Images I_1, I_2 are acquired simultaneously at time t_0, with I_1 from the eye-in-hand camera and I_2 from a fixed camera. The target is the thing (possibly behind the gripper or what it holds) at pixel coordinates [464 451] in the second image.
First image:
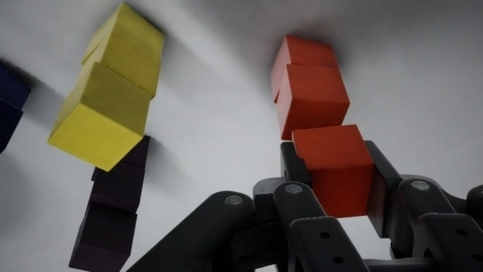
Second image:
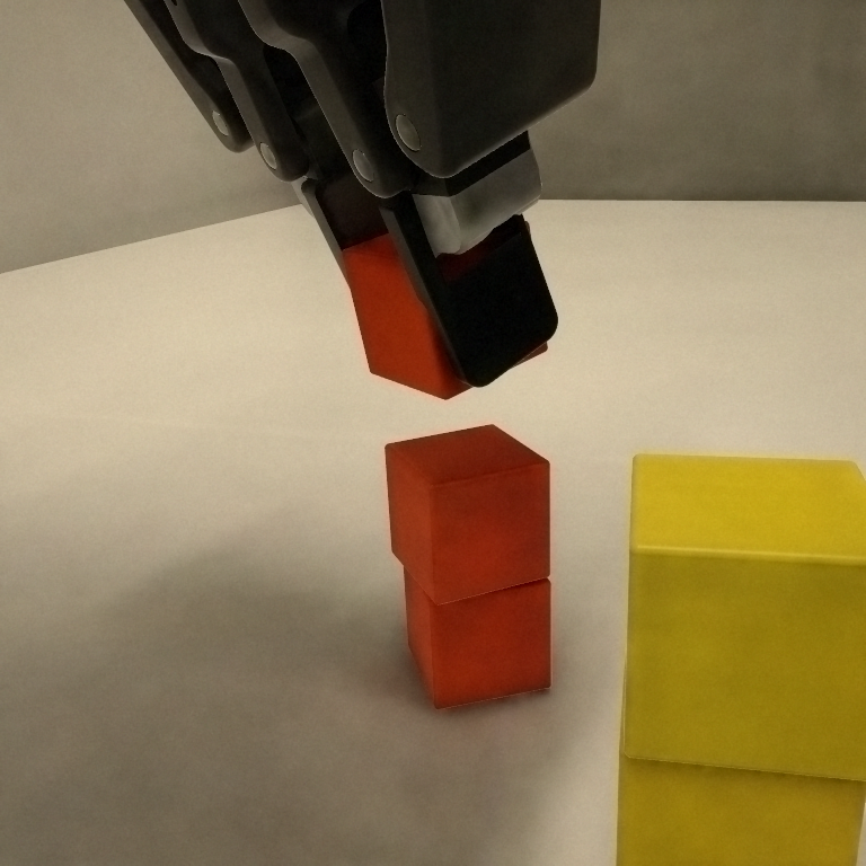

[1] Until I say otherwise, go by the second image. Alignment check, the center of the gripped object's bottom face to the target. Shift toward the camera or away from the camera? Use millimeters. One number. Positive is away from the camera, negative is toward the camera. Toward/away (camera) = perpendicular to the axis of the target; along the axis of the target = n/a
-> -0.7
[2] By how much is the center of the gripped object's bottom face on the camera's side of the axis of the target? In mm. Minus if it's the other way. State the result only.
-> -0.7
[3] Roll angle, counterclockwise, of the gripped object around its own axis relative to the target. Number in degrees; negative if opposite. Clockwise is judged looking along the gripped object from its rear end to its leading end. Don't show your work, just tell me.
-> 13
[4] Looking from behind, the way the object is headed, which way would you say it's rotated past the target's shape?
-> Counterclockwise.
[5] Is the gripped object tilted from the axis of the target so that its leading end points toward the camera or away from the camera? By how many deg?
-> Away, 6°
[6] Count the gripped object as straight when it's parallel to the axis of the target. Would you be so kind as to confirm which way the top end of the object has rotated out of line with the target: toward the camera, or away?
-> Toward
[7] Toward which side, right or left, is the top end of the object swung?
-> left
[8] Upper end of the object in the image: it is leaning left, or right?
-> left
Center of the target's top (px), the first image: (314, 122)
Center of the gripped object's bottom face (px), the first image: (323, 152)
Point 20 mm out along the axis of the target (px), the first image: (322, 155)
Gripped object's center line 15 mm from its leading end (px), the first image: (331, 175)
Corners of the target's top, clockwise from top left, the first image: (292, 97), (351, 102), (334, 145), (280, 141)
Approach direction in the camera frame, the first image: [-0.03, -0.70, 0.71]
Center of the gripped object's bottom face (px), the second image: (457, 363)
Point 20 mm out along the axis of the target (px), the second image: (460, 355)
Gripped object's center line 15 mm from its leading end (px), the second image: (443, 289)
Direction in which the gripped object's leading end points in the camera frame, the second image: [0.19, 0.88, 0.42]
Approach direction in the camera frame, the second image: [0.05, 0.94, 0.34]
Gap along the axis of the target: 18.2 mm
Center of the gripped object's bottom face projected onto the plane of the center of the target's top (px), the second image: (461, 450)
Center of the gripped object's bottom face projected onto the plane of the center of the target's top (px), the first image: (316, 122)
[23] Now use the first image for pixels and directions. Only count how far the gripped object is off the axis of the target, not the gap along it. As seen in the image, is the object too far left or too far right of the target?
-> Too far right
